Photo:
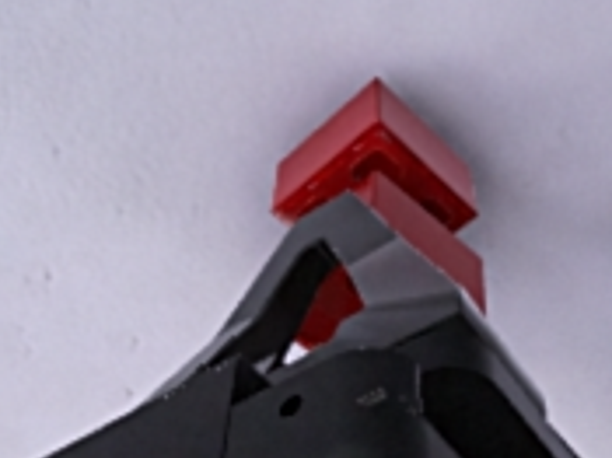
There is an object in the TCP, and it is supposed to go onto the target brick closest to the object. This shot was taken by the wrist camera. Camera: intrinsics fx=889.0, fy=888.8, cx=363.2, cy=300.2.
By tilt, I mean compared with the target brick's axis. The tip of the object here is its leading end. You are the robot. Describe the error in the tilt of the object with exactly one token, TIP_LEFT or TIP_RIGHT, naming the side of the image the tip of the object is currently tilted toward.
TIP_RIGHT

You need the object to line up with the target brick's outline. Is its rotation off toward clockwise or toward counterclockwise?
It's off toward counterclockwise.

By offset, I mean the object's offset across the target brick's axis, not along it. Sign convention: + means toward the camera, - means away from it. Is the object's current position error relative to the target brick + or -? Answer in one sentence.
The error is -.
